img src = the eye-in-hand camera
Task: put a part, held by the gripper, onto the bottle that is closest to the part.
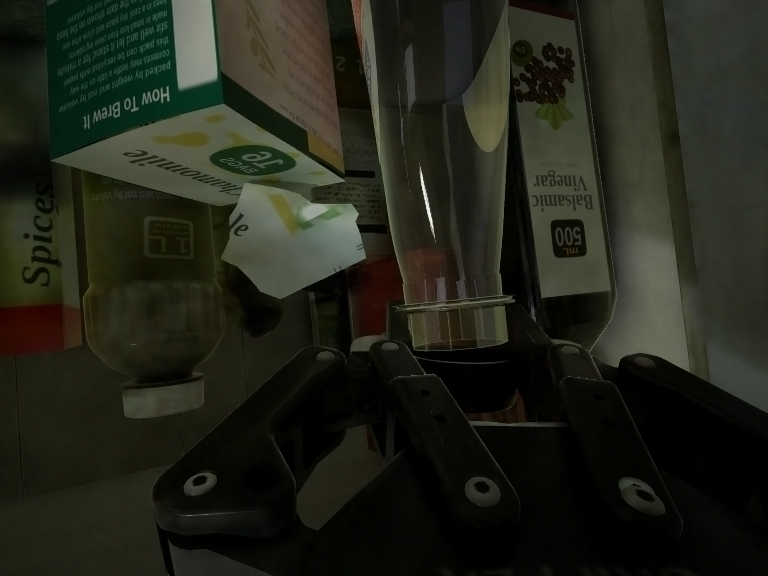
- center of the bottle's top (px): [457, 344]
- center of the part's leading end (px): [458, 352]
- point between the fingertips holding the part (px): [450, 322]
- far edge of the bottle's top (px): [456, 339]
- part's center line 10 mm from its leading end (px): [457, 380]
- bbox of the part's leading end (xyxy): [401, 344, 518, 363]
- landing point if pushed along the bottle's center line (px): [457, 344]

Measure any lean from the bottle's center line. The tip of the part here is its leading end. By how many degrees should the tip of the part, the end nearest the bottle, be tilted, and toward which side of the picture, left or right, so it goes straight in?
7° to the left

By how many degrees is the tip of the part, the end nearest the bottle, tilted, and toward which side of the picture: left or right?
7° to the right

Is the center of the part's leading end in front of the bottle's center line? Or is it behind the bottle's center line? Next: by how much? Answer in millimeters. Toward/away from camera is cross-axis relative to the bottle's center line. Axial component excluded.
Hard to tell from this view: probably between 5.0 mm in front and 10.0 mm behind. I'd look again from closer, or from another side.

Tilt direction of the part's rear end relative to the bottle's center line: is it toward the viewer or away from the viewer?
away
